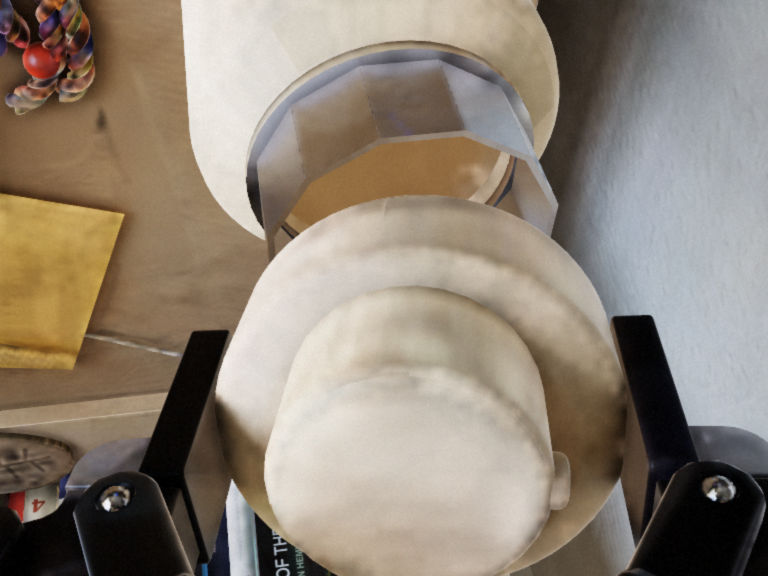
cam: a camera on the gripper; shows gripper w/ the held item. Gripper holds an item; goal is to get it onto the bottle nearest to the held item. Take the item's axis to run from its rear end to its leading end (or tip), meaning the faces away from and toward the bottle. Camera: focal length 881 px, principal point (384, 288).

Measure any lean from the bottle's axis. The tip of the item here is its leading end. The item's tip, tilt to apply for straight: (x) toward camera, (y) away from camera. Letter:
x
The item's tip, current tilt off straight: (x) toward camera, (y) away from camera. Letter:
y
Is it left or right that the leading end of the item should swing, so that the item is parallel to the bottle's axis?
left
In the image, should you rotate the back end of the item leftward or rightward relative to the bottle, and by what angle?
Rightward, 10°
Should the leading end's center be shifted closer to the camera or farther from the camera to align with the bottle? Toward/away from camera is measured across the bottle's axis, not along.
farther
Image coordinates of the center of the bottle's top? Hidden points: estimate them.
(413, 247)
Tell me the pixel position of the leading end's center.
(423, 362)
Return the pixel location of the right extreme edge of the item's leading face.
(609, 329)
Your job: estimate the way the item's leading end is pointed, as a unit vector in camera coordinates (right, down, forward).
[0.08, -0.48, 0.87]
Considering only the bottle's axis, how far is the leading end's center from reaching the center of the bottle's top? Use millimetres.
30.3 mm
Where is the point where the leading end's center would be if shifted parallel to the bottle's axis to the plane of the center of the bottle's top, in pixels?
(393, 250)
